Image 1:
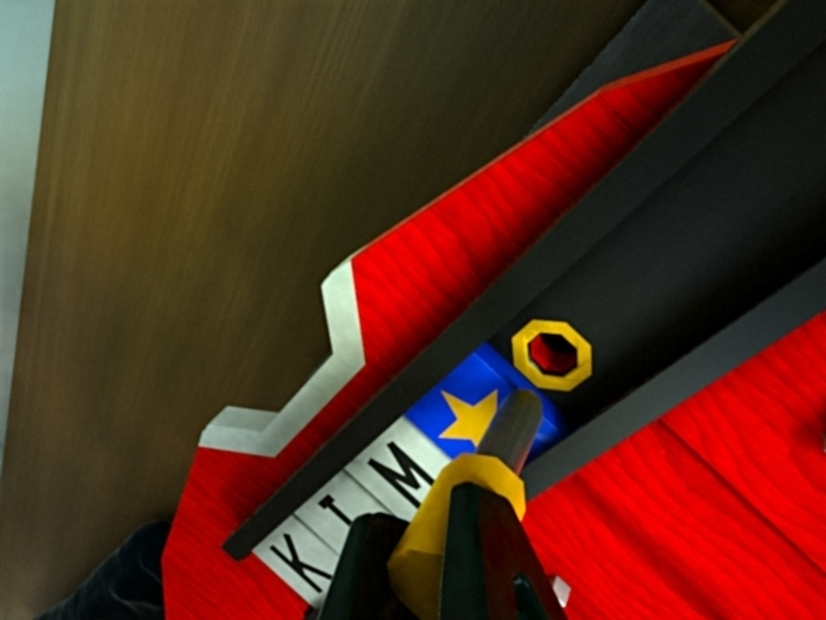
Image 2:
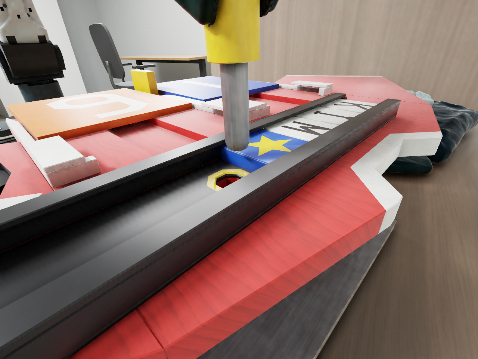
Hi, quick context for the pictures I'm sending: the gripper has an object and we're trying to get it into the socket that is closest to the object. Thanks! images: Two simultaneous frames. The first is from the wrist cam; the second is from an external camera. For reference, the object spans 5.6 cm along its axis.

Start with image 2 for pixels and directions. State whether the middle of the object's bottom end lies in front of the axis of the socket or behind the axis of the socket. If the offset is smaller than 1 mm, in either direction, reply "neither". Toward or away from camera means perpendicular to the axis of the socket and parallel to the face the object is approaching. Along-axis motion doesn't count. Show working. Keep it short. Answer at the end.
Image 2: leading end at [237, 147], socket at [230, 180]
Image 1: leading end at [526, 402], socket at [551, 356]
Let g be the gap along the axis, d the offset away from image 2's camera, and s the offset to the right in image 2
s ≈ 3.2 mm
In image 2 it looks 12.3 mm out along the axis: 0.87 g + 0.5 d - 0.01 s = 12.3
In image 1 it looks -0.4 mm across the axis (right is positive): 0.43 d - 0.9 s = -0.4
Solving: g = 10.9 mm, d = 5.8 mm
Final answer: Behind
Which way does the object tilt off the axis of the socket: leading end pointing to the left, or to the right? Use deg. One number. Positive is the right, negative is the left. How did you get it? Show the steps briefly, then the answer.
Leading end at [237, 147]
30 mm back along its center line: [233, 60]
If it were straight, that would be at [234, 60]
The difference has a component of 1.4 px to the left
At about 3.12 px/mm, that's 1.4 / 3.12 = 0.4 mm
Its back end leans asin(0.4 / 30) = 1° that way, so its leading end points to the right
Final answer: +1
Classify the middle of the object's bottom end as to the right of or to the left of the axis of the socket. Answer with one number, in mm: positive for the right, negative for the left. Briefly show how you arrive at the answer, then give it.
Leading end at [237, 147], socket at [230, 180]
Gap along the axis ≈ 11.0 mm
Pushed straight in, it lands at [238, 172]
Its miss has a component of 8.0 px to the right
Scale that way ≈ 2.52 px/mm
Offset = 8.0 / 2.52 = 3.2 mm
Final answer: +3.2
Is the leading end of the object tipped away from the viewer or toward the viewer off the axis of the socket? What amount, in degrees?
Away, 1°
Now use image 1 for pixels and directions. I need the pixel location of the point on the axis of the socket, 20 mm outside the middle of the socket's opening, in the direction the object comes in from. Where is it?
[526, 405]
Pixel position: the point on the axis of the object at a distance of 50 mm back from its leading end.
[446, 563]
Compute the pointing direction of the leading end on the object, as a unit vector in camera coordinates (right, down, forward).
[0.39, -0.44, 0.81]
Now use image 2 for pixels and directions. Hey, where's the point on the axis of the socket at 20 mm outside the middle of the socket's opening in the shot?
[228, 129]
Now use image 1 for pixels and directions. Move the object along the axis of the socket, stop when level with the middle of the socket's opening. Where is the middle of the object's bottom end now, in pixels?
[539, 375]
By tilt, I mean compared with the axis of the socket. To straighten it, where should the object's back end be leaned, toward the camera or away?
It should be leaned away from the camera.
